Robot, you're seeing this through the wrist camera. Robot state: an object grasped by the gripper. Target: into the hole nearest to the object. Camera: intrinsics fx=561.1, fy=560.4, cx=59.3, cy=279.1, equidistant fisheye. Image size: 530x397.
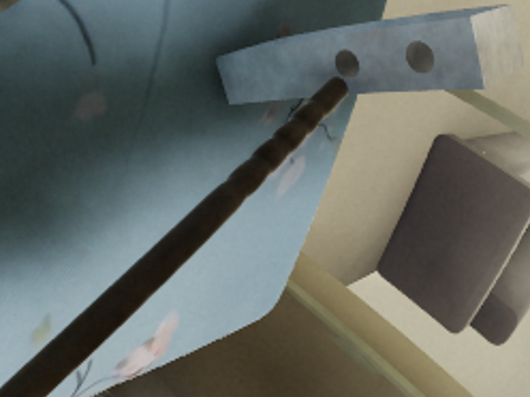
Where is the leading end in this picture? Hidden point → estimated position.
x=338, y=86
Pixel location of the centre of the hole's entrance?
x=347, y=64
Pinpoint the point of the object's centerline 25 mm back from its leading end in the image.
x=304, y=121
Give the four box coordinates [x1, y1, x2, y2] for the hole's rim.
[334, 49, 359, 79]
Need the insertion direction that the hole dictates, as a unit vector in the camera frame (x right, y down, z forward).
[0.85, -0.43, 0.30]
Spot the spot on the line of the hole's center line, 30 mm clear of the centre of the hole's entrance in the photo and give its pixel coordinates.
x=289, y=85
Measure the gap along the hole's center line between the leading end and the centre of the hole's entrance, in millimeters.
3.6
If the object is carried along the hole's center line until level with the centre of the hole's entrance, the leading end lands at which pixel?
x=344, y=83
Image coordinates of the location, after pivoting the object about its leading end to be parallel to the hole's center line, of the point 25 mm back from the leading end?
x=291, y=105
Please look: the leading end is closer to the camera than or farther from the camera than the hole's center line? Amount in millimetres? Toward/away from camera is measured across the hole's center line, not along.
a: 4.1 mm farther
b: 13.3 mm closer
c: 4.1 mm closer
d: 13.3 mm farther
a
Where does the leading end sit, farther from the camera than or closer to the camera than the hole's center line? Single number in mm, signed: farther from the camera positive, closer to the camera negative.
+4.1
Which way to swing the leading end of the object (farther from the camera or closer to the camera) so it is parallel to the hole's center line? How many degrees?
5° closer
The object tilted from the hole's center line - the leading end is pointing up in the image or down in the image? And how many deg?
13° up
